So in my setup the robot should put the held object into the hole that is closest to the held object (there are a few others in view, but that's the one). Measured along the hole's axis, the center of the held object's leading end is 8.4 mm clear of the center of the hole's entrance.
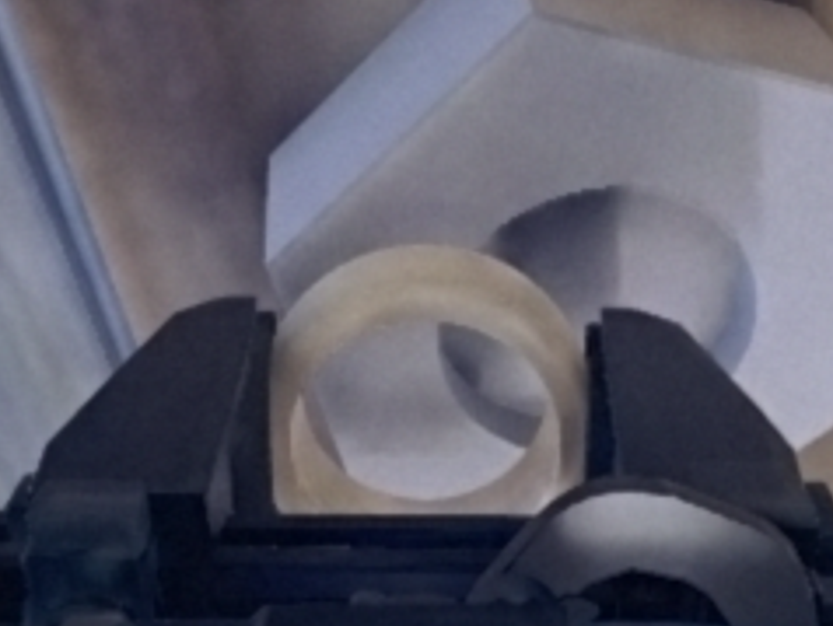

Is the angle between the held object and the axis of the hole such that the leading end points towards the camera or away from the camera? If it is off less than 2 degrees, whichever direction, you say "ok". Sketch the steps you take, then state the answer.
If it were straight, the held object would be seen about 37° from end-on
It's seen about 25° from end-on
Its back end leans 37 - 25 = 12° towards the camera, so its leading end points away from the camera
Final answer: away
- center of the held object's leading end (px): [424, 391]
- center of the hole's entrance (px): [597, 332]
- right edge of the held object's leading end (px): [579, 357]
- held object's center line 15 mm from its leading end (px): [424, 444]
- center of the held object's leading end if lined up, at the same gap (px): [609, 368]
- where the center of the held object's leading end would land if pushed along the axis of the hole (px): [419, 354]
